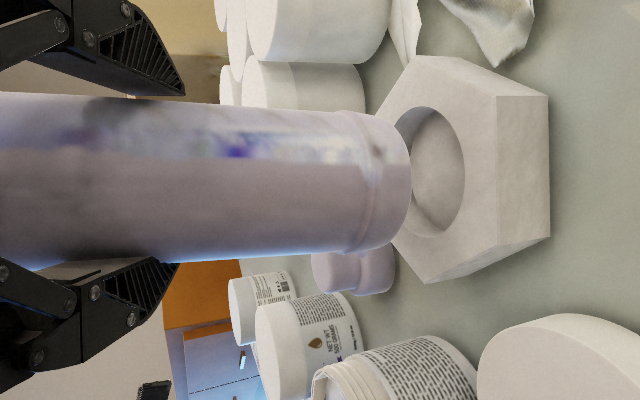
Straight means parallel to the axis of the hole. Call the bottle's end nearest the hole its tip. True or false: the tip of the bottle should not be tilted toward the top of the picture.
False

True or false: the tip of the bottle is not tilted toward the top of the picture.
True

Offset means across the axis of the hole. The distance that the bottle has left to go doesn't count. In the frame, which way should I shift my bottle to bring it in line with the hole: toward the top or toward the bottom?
top

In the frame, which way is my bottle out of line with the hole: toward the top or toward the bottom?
bottom

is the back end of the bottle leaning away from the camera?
no

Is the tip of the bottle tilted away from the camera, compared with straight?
Yes

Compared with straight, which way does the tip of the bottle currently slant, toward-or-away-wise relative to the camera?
Away from the camera
